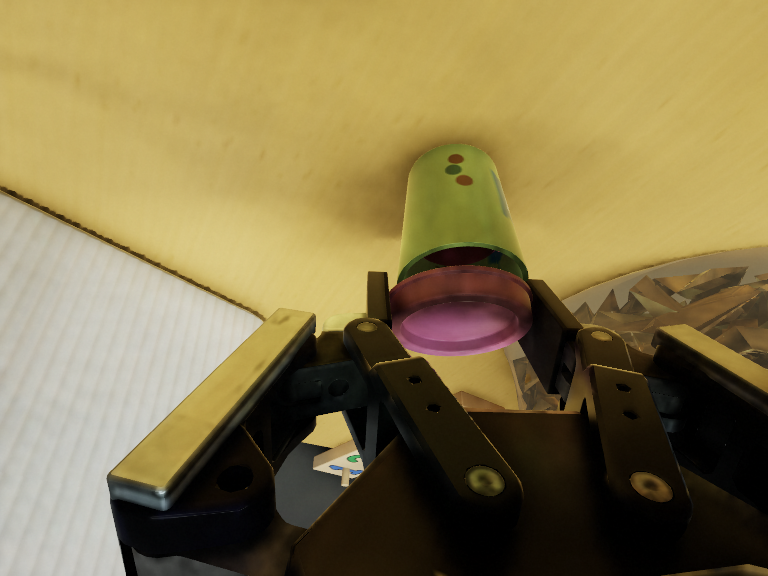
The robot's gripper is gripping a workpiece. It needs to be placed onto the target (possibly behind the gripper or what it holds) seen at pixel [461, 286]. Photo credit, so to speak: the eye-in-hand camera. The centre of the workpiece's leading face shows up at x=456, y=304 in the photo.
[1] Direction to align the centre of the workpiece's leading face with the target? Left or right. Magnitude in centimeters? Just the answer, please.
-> 0.2 cm right
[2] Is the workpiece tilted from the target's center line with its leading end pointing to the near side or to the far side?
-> Near side
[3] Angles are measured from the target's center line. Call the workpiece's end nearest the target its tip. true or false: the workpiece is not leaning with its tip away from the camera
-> true
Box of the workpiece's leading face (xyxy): [383, 264, 532, 334]
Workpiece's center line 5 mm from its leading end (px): x=457, y=317
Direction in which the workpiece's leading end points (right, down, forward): [0.00, -0.87, 0.50]
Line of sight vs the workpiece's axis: 62°
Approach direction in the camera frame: [0.02, -0.80, 0.60]
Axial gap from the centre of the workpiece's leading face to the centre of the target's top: 0.8 cm
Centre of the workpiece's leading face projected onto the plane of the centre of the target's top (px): x=455, y=286
